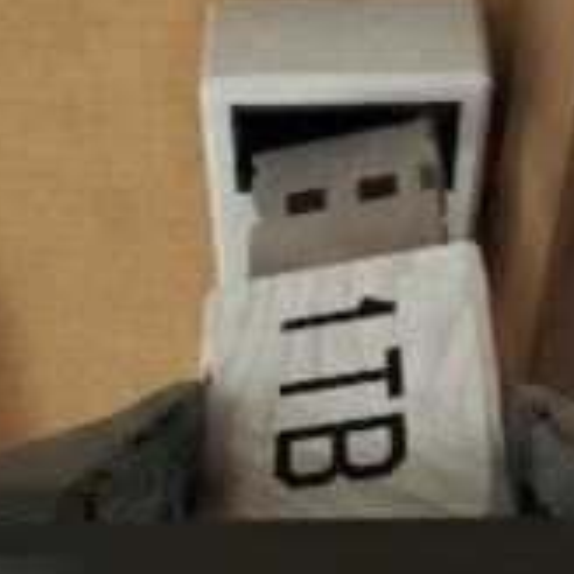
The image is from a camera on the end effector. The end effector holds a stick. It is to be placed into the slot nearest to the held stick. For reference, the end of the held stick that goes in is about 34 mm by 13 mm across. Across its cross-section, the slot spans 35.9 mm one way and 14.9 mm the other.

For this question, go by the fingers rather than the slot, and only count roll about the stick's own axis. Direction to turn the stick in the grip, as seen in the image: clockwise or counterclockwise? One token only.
clockwise
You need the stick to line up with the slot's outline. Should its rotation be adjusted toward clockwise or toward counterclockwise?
It should be adjusted toward clockwise.
